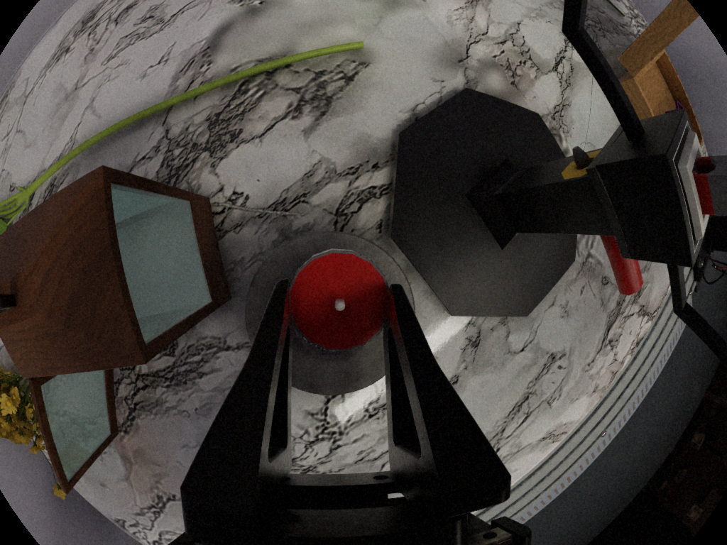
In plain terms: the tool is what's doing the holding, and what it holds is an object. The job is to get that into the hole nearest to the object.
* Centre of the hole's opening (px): (330, 319)
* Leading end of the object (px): (338, 295)
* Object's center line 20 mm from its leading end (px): (340, 306)
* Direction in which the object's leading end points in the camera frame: [-0.12, -0.12, 0.99]
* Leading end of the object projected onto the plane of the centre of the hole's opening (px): (335, 284)
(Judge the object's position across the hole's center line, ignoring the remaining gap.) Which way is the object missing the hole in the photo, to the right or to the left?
It's missing it to the right.
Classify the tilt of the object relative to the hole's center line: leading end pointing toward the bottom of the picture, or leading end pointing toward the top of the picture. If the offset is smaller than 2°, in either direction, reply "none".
none
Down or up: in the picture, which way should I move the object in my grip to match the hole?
down
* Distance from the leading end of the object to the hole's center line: 18.3 mm
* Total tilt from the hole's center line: 1°
